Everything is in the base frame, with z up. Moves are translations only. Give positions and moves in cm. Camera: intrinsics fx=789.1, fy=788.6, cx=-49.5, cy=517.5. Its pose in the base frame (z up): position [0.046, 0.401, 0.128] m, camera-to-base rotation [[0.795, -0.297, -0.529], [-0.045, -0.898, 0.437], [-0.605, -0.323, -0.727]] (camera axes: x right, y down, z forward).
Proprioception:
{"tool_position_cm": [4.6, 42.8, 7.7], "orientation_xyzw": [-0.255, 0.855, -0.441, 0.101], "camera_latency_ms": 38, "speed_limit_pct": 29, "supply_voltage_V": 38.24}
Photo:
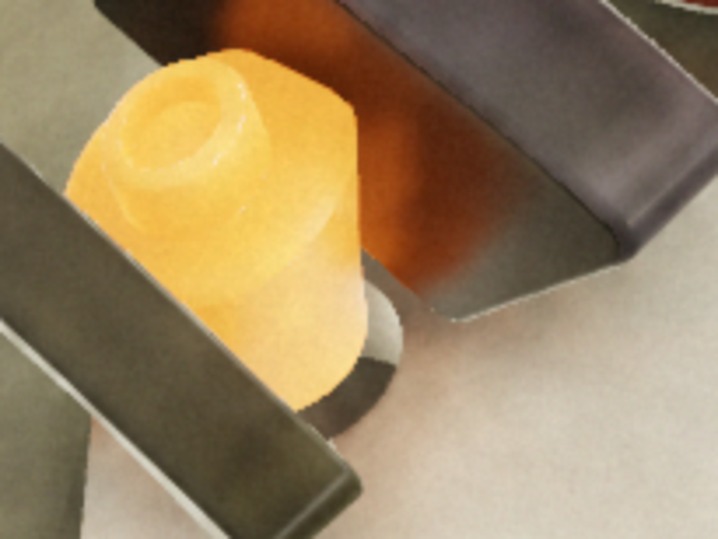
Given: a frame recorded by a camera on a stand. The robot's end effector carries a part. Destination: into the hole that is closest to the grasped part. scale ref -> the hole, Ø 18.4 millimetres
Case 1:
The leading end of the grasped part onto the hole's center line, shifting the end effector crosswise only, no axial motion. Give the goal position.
[4.6, 42.8, 7.7]
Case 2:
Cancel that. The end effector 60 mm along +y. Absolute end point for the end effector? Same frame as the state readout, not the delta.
[4.6, 48.8, 7.7]
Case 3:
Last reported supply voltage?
38.24 V
